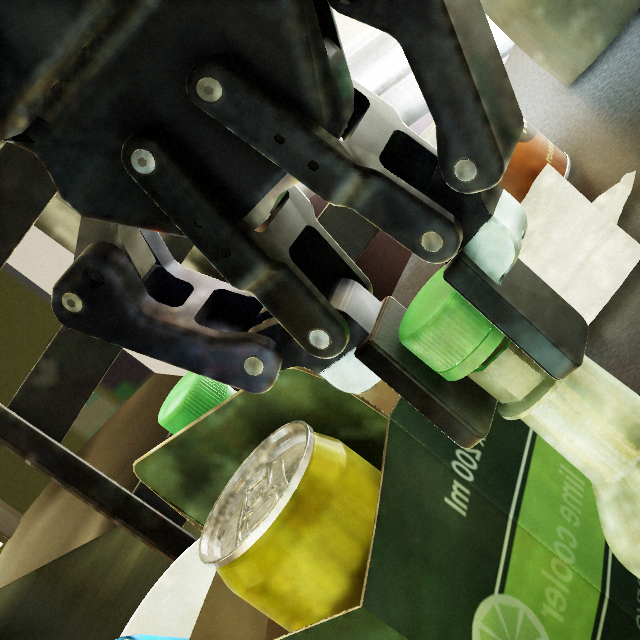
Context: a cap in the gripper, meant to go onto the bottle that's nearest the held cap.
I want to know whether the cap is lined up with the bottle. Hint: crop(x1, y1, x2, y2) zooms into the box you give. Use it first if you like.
crop(350, 260, 520, 430)
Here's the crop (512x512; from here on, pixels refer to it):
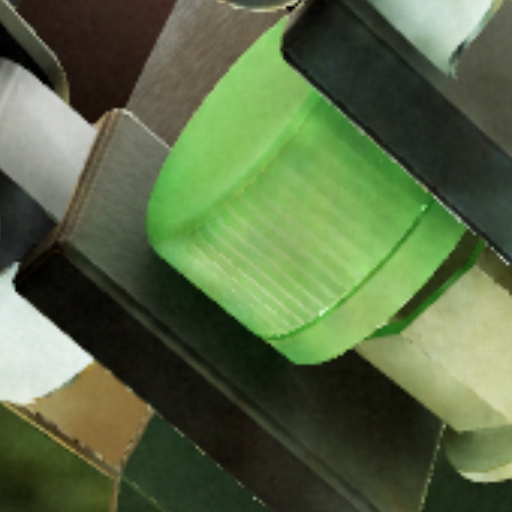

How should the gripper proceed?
Tilt the cap's tail end 3 degrees to the near side, pivoting on its leading end. Move the cap 1 mm toward the top of the picture and 2 mm to the far side. Then slide it straight on.

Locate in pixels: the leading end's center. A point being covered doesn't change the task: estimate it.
[397, 232]

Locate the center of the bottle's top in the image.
[431, 237]

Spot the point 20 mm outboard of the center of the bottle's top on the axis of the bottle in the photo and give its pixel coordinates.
[244, 86]

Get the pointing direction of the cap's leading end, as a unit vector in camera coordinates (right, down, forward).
[0.76, 0.60, 0.23]

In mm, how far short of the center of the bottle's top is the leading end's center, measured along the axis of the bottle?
3 mm

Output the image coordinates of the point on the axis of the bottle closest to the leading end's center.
[402, 214]

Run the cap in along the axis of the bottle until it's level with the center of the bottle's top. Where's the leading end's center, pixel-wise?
[425, 255]
